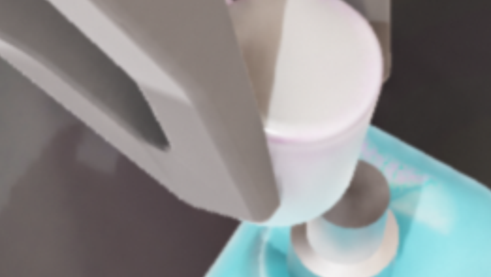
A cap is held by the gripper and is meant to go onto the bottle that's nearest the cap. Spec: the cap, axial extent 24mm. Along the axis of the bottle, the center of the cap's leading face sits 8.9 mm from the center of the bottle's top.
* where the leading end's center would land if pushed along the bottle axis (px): x=267, y=181
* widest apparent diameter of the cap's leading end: 171 px
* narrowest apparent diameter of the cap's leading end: 153 px
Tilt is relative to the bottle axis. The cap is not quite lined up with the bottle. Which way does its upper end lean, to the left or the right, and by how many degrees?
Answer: To the right, 4°
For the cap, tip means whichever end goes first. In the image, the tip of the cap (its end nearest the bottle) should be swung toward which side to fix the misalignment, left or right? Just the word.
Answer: right
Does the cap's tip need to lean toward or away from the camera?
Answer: It needs to lean toward the camera.
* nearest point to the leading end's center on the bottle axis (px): x=355, y=160
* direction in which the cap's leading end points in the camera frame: [-0.08, 0.41, 0.91]
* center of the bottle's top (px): x=350, y=193
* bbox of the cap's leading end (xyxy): [186, 72, 355, 226]
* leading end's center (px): x=271, y=148
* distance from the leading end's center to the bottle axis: 11 mm
